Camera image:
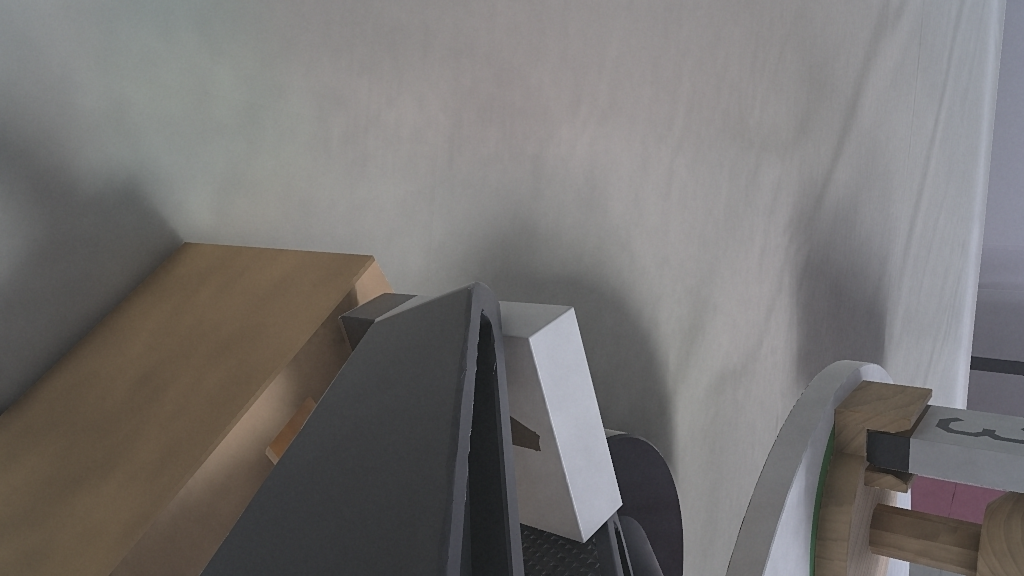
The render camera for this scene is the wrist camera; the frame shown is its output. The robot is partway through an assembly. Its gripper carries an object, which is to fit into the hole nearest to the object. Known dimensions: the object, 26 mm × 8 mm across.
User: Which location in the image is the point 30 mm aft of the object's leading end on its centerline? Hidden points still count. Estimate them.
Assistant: (545, 420)
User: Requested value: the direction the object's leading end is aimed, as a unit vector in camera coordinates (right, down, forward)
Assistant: [-0.72, -0.04, 0.69]
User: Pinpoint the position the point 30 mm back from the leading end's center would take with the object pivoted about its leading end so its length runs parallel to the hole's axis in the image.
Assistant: (569, 423)
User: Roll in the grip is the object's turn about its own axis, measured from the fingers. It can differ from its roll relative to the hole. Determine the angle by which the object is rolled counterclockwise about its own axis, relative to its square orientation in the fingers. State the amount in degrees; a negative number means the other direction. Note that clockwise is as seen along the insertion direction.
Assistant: -17
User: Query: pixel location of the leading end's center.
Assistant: (383, 388)
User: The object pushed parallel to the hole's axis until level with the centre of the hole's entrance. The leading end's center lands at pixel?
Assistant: (363, 384)
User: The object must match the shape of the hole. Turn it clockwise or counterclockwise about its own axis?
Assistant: Counterclockwise
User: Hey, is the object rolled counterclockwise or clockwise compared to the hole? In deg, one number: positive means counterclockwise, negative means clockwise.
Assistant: -18
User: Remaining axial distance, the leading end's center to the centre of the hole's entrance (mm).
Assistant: 3.9 mm
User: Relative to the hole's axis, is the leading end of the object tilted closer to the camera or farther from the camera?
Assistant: Farther
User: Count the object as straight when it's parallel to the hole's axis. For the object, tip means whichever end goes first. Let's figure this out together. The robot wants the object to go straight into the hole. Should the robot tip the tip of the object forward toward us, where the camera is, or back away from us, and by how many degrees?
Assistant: Forward toward us, 9 degrees.
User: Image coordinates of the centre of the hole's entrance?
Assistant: (336, 487)
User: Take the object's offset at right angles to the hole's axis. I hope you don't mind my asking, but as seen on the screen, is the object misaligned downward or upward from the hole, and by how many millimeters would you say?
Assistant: Upward, 14.5 mm
